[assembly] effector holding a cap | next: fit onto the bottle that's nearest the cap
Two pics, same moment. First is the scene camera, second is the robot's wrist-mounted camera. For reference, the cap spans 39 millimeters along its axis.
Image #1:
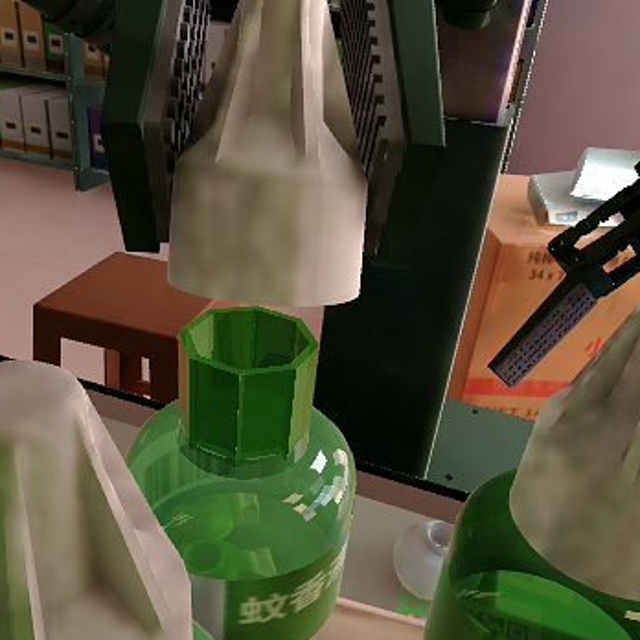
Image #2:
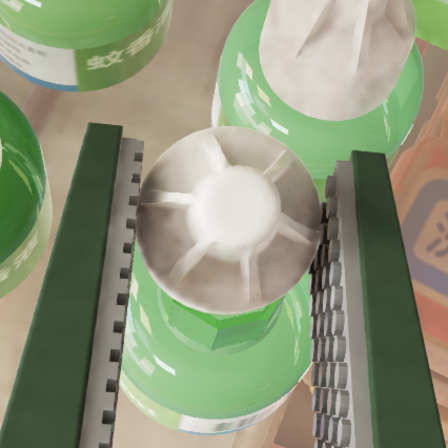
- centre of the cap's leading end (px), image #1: [263, 286]
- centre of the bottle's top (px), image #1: [248, 337]
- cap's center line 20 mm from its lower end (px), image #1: [274, 139]
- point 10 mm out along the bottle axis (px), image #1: [252, 278]
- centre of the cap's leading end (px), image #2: [224, 225]
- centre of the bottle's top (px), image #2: [229, 263]
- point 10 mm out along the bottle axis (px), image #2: [234, 245]
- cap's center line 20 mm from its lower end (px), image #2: [231, 216]
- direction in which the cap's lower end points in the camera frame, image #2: [-0.12, 0.10, 0.99]
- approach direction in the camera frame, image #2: [-0.14, 0.34, 0.93]
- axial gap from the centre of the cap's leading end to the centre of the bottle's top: 10.3 mm
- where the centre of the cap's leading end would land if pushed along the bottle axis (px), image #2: [219, 244]
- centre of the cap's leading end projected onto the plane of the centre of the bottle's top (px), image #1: [259, 348]
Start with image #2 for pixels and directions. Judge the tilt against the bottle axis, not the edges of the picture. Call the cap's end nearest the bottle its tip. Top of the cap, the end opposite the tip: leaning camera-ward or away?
Camera-ward
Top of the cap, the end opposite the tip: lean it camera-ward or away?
Away
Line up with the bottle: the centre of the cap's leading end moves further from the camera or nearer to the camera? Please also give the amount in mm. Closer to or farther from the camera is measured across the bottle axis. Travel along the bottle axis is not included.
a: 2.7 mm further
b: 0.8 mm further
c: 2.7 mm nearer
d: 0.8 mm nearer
c
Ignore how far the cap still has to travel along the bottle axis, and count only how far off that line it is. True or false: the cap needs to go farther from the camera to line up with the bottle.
False
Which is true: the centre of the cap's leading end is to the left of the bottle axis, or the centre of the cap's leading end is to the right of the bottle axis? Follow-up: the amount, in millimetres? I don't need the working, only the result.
left, 2.2 mm
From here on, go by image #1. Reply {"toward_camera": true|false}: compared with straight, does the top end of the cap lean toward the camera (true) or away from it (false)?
{"toward_camera": false}
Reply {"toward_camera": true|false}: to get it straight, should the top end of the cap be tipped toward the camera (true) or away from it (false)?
{"toward_camera": true}
